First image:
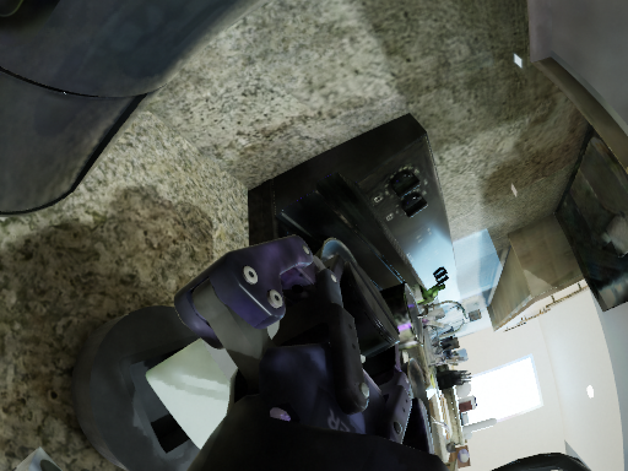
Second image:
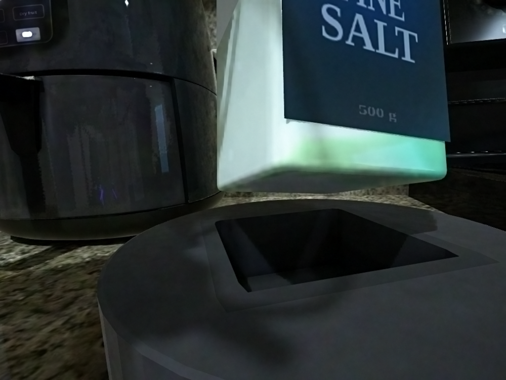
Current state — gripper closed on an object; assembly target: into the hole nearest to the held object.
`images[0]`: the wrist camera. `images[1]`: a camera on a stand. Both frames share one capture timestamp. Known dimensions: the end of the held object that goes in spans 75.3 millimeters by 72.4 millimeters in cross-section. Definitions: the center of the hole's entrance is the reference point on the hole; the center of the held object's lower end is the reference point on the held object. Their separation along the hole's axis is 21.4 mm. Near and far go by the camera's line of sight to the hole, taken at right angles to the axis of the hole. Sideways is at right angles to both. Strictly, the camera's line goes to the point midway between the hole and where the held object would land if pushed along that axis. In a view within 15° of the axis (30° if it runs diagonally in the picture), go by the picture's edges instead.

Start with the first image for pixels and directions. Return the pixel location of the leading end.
(195, 393)
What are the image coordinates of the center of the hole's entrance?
(178, 396)
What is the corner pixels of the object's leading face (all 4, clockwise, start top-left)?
(142, 374), (194, 342), (240, 405), (200, 452)
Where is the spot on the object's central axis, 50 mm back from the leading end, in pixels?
(235, 375)
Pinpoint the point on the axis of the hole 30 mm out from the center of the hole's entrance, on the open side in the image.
(200, 396)
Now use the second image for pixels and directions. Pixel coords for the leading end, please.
(313, 186)
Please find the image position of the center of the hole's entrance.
(308, 234)
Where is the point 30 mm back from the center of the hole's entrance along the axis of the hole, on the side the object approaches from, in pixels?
(307, 167)
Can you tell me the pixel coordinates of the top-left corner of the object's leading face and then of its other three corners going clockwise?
(215, 191), (280, 168), (452, 179), (327, 194)
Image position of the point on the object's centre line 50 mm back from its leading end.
(310, 79)
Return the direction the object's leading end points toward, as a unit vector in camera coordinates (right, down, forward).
[0.01, 1.00, -0.09]
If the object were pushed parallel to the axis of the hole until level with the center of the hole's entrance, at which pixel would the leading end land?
(314, 232)
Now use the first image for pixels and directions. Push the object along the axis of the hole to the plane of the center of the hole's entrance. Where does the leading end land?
(181, 393)
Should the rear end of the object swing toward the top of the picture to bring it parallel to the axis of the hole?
No
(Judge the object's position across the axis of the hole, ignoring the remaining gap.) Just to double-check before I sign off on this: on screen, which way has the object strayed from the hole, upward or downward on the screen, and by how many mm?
Upward, 2.4 mm
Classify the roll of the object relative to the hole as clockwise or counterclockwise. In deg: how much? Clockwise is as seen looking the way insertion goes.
Counterclockwise, 8.2 deg
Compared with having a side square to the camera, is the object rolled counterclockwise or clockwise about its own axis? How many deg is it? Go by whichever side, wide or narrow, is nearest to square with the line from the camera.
Counterclockwise, 12.3 deg
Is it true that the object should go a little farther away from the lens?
No
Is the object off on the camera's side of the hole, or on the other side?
the other side
